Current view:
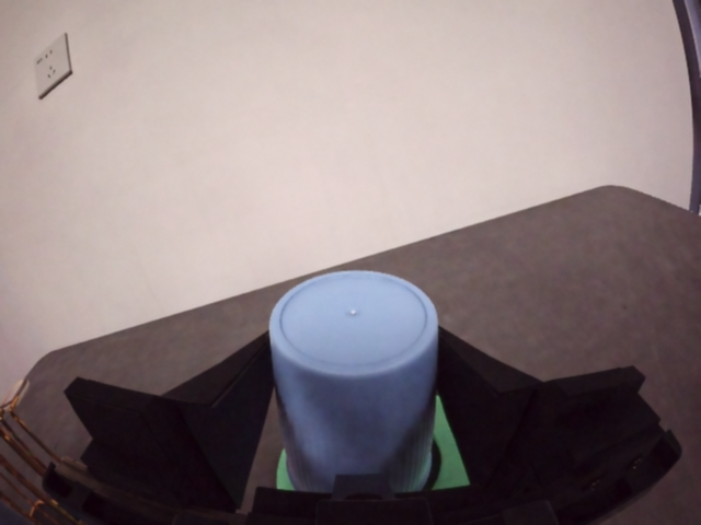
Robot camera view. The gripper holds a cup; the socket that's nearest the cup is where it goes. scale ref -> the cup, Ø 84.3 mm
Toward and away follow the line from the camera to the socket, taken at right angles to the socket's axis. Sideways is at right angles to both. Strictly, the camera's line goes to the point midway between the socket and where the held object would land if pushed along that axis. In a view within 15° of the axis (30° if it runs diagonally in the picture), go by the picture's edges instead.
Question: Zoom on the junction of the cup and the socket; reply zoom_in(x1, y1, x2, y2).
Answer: zoom_in(130, 175, 480, 525)
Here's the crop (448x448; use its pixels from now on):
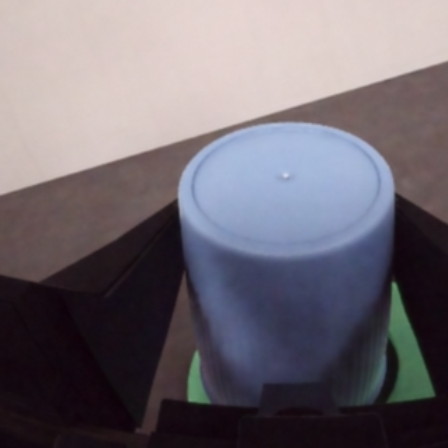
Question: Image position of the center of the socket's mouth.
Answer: (310, 365)
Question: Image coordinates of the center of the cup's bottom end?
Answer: (292, 358)
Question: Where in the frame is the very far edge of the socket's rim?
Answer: (280, 308)
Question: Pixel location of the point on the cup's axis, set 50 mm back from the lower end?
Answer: (290, 299)
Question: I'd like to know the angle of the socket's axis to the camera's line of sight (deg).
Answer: 29°
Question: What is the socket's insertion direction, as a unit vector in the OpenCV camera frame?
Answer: [0.25, 0.87, 0.42]
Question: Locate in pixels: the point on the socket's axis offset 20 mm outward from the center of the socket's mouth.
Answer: (302, 347)
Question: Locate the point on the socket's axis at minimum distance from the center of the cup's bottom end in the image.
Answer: (301, 346)
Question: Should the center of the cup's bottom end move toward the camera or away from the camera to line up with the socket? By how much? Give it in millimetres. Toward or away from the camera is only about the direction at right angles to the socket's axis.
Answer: away, 4.2 mm
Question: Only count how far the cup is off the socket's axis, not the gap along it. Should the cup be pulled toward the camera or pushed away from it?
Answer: pushed
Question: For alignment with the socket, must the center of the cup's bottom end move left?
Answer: no
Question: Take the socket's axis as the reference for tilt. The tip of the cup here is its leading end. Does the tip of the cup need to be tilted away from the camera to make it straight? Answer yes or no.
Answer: no
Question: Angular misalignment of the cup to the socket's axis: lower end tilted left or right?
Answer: left
